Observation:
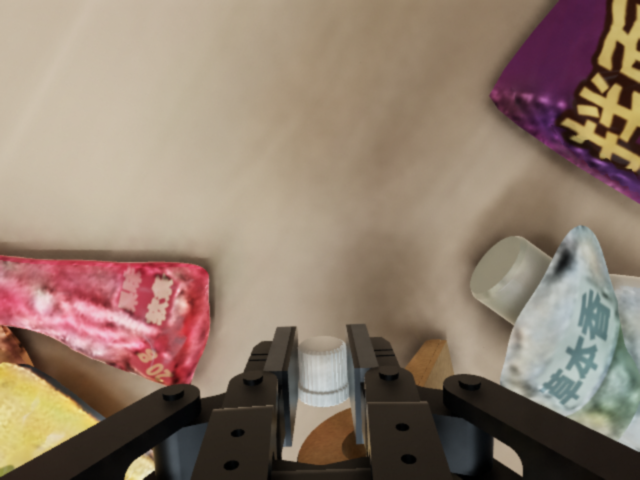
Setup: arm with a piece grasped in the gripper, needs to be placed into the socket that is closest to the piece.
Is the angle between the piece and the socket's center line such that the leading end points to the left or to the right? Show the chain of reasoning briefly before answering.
Leading end at (324, 394)
10 mm back along its center line: (323, 366)
If it were straight, that would be at (316, 367)
The difference has a component of 6.3 px to the right
At about 3.01 px/mm, that's 6.3 / 3.01 = 2.1 mm
Its tail end leans asin(2.1 / 10) = 12° that way, so its leading end points to the left
Answer: Left
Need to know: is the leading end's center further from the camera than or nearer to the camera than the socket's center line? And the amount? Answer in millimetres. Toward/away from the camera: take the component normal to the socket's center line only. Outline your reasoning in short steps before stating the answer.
Leading end at (324, 394), socket at (372, 441)
Gap along the axis ≈ 23.1 mm
Pushed straight in, it lands at (340, 456)
Its miss has a component of 5.2 px nearer to the camera
Scale that way ≈ 1.74 px/mm
Offset = 5.2 / 1.74 = 3.0 mm
Answer: Nearer, 3.0 mm
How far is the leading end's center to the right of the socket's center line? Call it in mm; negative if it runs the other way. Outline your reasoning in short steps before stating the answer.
Leading end at (324, 394), socket at (372, 441)
Gap along the axis ≈ 23.1 mm
Pushed straight in, it lands at (340, 456)
Its miss has a component of 33.9 px to the left
Scale that way ≈ 2.88 px/mm
Offset = 33.9 / 2.88 = 11.8 mm
Answer: -11.8
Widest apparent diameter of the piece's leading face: 54 px
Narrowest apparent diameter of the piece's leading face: 26 px
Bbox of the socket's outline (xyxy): [341, 423, 402, 462]
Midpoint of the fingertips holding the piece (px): (322, 360)
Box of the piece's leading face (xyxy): [297, 382, 351, 408]
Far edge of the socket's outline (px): (366, 424)
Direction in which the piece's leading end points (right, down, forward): [0.04, 0.99, 0.14]
